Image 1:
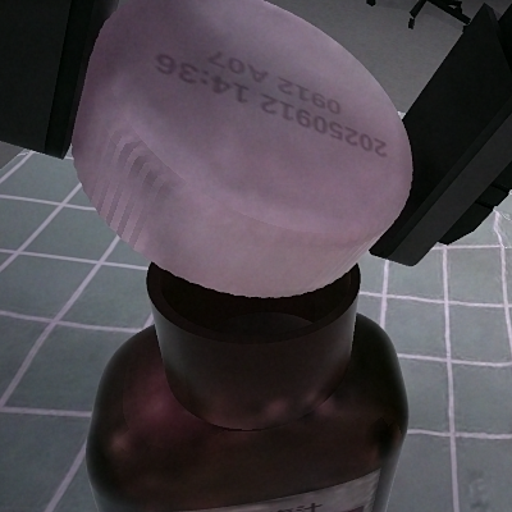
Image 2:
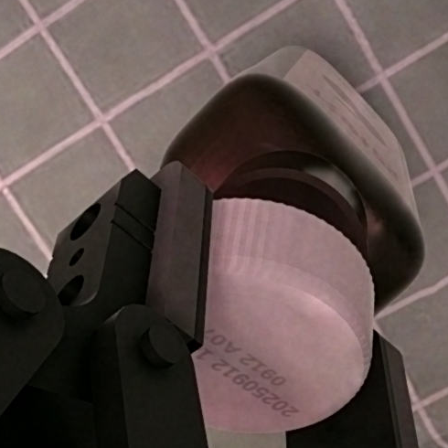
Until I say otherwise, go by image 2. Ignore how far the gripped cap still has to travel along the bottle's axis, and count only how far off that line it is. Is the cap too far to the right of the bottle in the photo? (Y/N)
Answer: N
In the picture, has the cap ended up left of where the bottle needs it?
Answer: Yes
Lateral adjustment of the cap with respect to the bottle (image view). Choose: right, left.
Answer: Right
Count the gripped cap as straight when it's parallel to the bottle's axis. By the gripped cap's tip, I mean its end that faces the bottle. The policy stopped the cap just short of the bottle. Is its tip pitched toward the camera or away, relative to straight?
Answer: Its tip is pitched toward the camera.
